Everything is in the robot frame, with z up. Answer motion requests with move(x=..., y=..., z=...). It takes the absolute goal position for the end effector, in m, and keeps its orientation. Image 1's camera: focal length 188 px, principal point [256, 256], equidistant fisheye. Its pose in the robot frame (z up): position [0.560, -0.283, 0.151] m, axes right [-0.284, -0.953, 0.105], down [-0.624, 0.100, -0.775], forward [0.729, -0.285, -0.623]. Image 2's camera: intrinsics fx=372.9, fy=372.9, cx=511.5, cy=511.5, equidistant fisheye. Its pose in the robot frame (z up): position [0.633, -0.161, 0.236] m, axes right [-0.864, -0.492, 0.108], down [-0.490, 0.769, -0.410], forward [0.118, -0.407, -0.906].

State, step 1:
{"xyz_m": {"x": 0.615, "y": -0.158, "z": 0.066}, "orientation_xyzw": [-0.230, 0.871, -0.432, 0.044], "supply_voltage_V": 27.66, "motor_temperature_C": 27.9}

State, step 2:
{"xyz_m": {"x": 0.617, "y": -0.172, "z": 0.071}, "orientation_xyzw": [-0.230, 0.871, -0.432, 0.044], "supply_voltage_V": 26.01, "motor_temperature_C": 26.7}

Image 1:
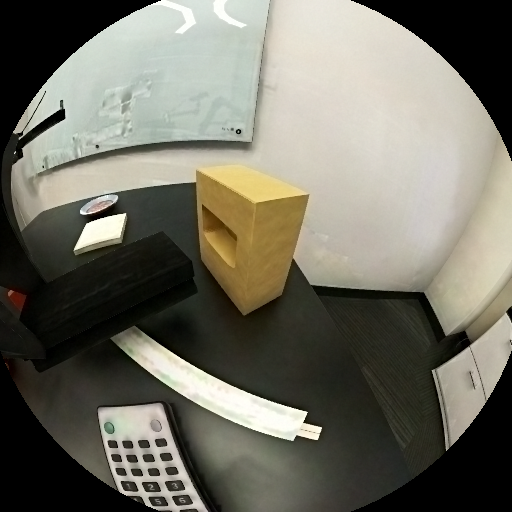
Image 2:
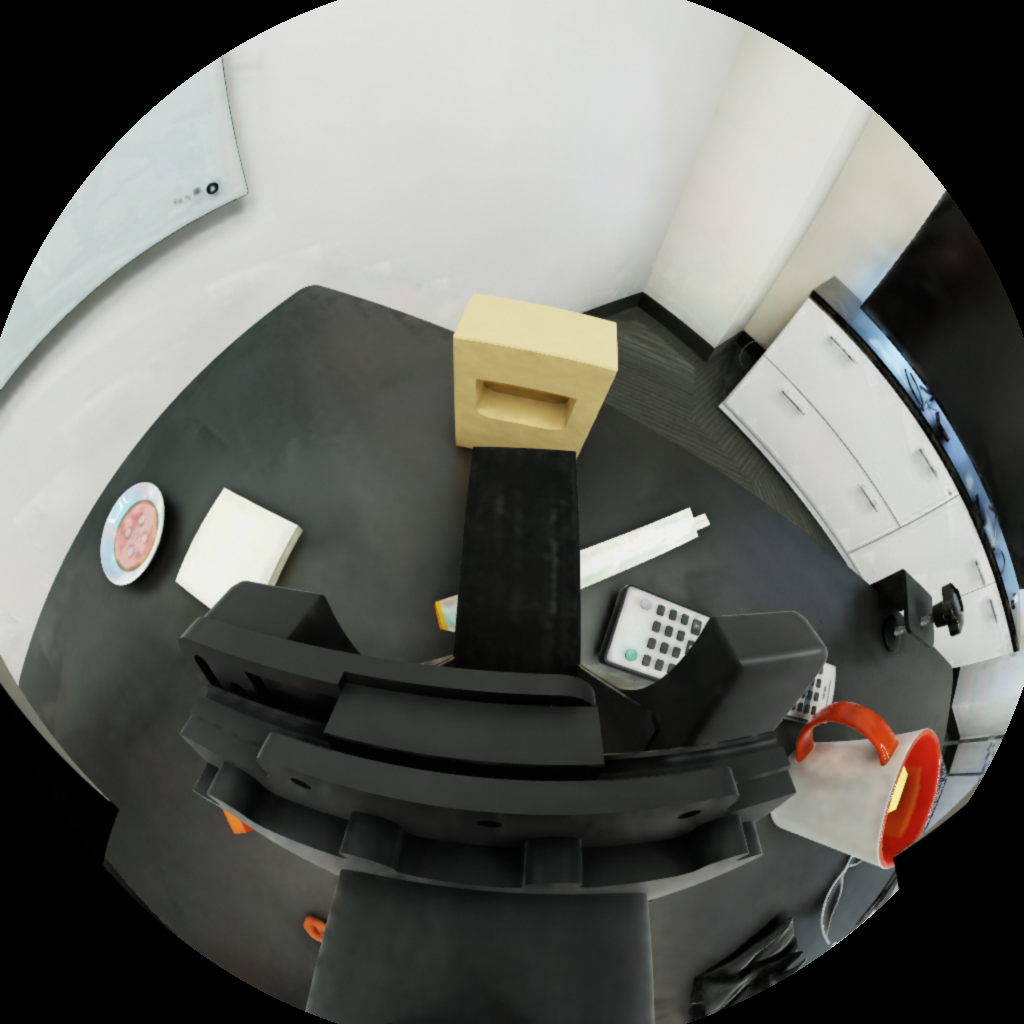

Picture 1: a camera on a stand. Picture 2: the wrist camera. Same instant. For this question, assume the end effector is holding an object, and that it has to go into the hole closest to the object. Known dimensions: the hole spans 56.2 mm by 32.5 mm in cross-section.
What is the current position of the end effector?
{"x": 0.617, "y": -0.172, "z": 0.071}
